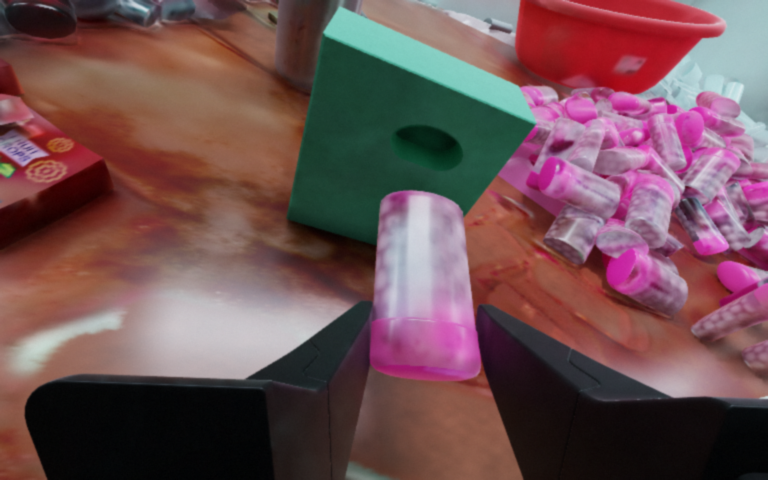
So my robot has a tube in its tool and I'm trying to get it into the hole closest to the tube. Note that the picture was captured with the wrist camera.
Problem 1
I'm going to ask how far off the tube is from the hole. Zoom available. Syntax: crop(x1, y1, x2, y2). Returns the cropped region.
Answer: crop(250, 60, 670, 480)
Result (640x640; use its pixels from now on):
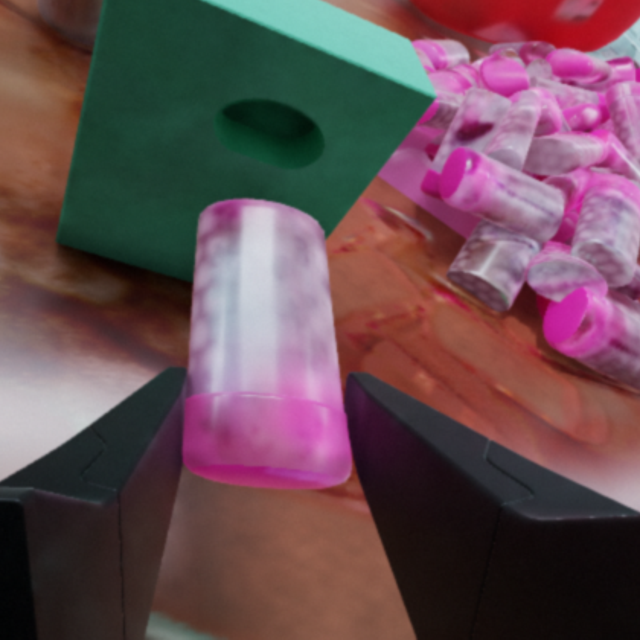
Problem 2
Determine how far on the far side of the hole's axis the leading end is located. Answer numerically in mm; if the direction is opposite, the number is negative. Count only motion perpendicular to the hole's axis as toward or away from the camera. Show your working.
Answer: Leading end at [264, 223], hole at [270, 133]
Gap along the axis ≈ 37.1 mm
Pushed straight in, it lands at [263, 145]
Its miss has a component of 11.8 px farther from the camera
Scale that way ≈ 2.78 px/mm
Offset = 11.8 / 2.78 = 4.2 mm
Final answer: +4.2
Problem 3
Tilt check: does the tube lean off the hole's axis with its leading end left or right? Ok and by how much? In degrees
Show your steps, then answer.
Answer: Leading end at [264, 223]
50 mm back along its center line: [268, 409]
If it were straight, that would be at [267, 390]
The difference has a component of 0.5 px right
At about 4.83 px/mm, that's 0.5 / 4.83 = 0.1 mm
Its back end leans asin(0.1 / 50) = 0° that way
Final answer: 0°
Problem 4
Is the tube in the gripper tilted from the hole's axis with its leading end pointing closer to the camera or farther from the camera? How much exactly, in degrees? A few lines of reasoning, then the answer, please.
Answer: Leading end at [264, 223]
50 mm back along its center line: [268, 409]
If it were straight, that would be at [267, 390]
The difference has a component of 24.2 px farther from the camera
At about 2.36 px/mm, that's 24.2 / 2.36 = 10.3 mm
Its back end leans asin(10.3 / 50) = 12° that way, so its leading end points closer to the camera
Final answer: Closer, 12°
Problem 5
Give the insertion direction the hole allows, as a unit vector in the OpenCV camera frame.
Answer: [0.07, -0.74, 0.67]
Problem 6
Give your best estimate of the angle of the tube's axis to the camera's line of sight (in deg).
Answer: 53°
